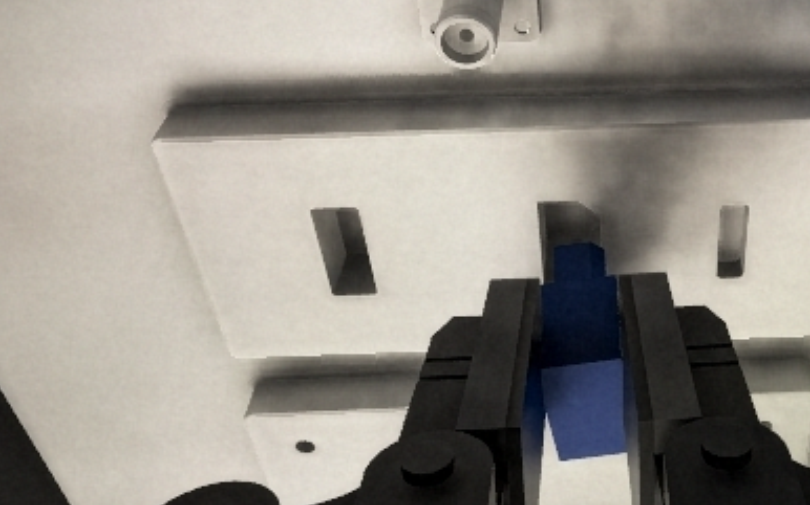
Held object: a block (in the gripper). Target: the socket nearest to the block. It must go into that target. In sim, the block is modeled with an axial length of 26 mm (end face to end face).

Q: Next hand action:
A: Shift the block 2.7 mm to the left and 4.7 mm nearer to the camera. Then push it straight in.
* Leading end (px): (586, 279)
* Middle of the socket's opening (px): (570, 244)
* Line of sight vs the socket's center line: 43°
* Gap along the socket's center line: 3.4 mm
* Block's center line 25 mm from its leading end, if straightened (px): (586, 405)
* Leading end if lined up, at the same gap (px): (570, 258)
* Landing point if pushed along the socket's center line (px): (586, 264)
